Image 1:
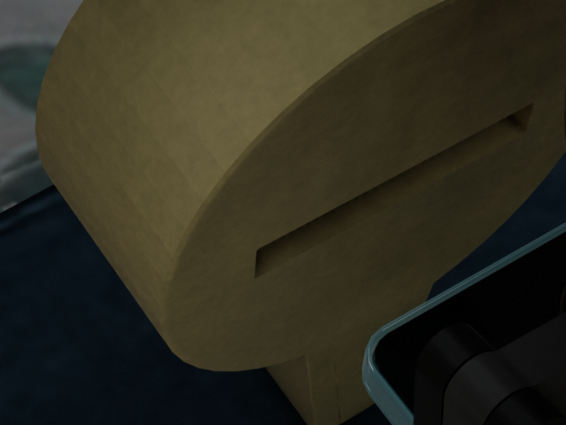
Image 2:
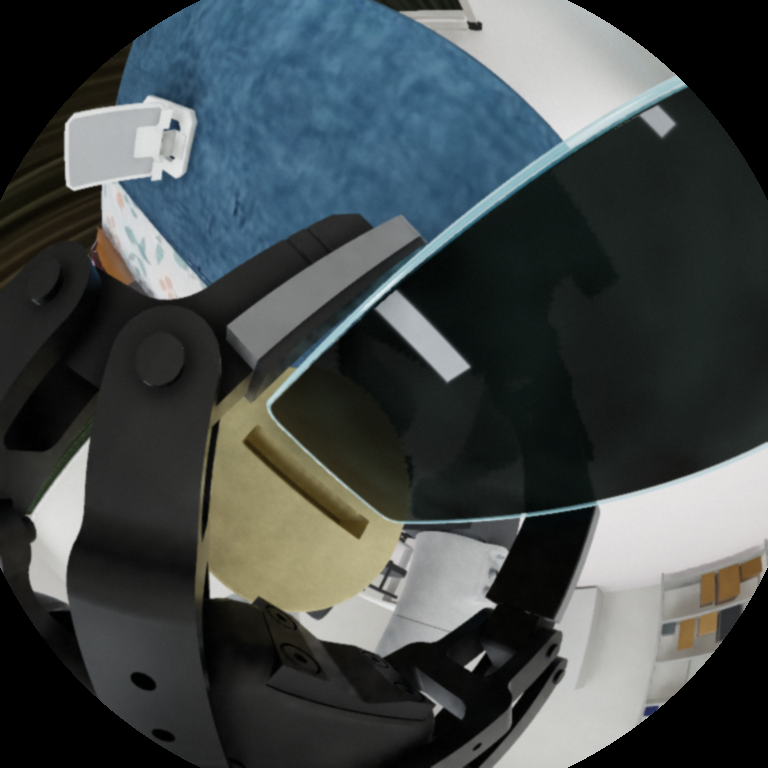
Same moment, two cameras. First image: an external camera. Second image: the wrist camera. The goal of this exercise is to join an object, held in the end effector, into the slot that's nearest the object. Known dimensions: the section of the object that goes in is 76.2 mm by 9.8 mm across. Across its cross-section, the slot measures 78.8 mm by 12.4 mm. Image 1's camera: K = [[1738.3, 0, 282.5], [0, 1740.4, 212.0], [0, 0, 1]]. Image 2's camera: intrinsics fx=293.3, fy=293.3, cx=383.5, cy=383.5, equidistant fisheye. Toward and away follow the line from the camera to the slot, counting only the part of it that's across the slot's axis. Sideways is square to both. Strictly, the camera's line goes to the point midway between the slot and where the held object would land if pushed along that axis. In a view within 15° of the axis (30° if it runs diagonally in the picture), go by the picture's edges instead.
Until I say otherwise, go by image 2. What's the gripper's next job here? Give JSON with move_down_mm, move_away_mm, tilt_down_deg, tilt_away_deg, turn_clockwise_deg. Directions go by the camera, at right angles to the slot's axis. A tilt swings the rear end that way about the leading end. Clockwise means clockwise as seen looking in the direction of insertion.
{"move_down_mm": 7.9, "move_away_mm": -1.3, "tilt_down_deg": 0, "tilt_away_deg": 1, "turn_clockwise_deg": -1}
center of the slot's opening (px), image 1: [397, 188]
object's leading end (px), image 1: [482, 278]
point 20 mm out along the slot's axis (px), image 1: [448, 250]
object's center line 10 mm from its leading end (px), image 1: [509, 309]
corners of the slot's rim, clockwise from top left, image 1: [256, 249], [534, 101], [525, 132], [254, 279]
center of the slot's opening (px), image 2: [309, 487]
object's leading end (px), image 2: [334, 464]
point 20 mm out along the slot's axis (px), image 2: [328, 484]
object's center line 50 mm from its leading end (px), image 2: [417, 440]
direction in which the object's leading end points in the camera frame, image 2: [-0.61, 0.35, 0.72]
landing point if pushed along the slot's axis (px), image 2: [308, 471]
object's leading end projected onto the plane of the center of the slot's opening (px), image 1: [412, 193]
